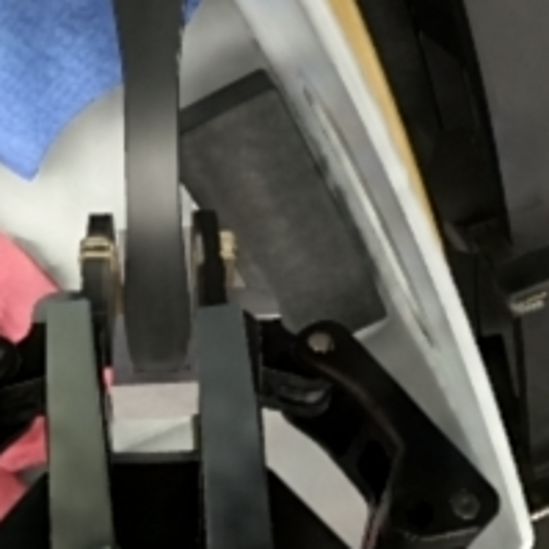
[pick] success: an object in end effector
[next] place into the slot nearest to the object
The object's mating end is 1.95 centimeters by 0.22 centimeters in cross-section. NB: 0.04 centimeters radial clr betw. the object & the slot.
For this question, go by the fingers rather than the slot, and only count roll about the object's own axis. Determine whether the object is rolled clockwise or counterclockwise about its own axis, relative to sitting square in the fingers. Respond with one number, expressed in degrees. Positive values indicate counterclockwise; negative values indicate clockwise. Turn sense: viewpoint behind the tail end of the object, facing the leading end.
0
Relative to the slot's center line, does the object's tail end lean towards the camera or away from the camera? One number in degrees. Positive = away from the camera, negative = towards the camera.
-6
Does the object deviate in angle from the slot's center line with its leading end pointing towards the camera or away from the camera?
Away
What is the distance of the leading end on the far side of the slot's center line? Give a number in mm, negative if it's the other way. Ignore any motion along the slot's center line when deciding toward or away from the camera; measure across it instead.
-3
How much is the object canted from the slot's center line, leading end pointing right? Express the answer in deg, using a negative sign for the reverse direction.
-1
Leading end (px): (158, 370)
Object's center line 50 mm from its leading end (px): (155, 251)
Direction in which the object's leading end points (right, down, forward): [0.03, 0.78, 0.63]
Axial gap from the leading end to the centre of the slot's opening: 2 mm
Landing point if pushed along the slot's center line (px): (158, 375)
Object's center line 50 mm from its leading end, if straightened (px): (151, 241)
